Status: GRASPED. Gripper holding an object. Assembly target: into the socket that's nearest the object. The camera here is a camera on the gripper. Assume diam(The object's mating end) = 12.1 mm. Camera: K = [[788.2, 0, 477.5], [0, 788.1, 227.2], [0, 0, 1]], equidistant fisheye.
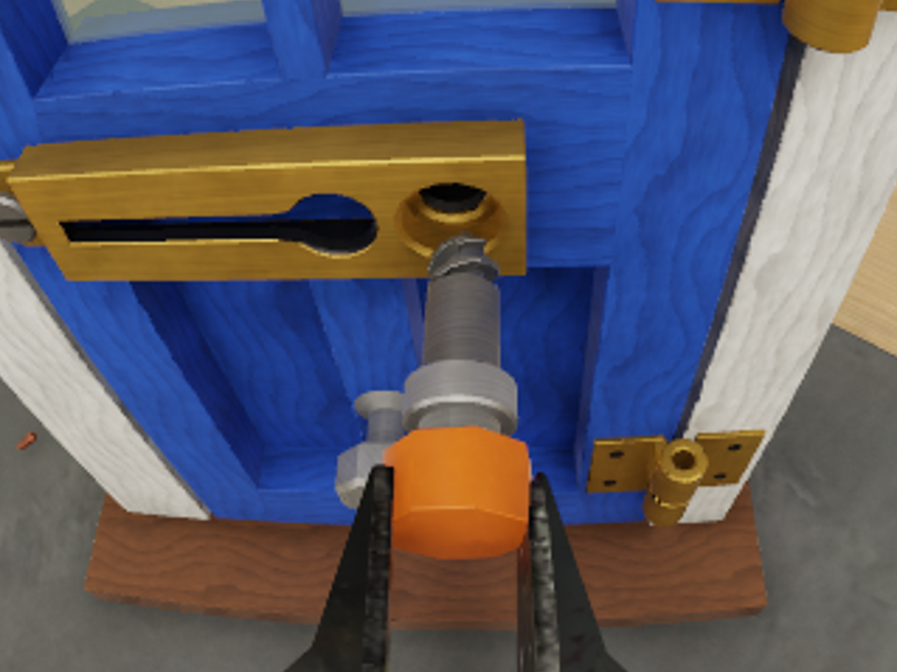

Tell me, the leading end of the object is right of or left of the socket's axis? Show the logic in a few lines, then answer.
Leading end at (464, 233), socket at (451, 222)
Gap along the axis ≈ 0.4 mm
Pushed straight in, it lands at (464, 231)
Its miss has a component of 14.1 px right
Scale that way ≈ 5.73 px/mm
Offset = 14.1 / 5.73 = 2.5 mm
Answer: Right
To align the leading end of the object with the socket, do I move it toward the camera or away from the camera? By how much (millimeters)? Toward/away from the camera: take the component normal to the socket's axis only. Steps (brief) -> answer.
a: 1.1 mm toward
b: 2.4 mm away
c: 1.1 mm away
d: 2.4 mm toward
Leading end at (464, 233), socket at (451, 222)
Gap along the axis ≈ 0.4 mm
Pushed straight in, it lands at (464, 231)
Its miss has a component of 9.3 px away from the camera
Scale that way ≈ 3.88 px/mm
Offset = 9.3 / 3.88 = 2.4 mm
Answer: d
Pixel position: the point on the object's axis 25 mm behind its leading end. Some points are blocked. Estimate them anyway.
(461, 353)
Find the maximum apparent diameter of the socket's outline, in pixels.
102 px
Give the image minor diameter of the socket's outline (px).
69 px
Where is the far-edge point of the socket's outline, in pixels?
(450, 255)
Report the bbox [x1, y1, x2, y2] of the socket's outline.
[400, 186, 502, 254]
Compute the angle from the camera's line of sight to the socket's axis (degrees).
47°
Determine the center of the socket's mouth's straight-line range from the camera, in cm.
13.7 cm
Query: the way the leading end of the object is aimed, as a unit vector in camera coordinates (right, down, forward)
[0.01, -0.74, 0.68]
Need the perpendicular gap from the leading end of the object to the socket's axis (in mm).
3.5 mm
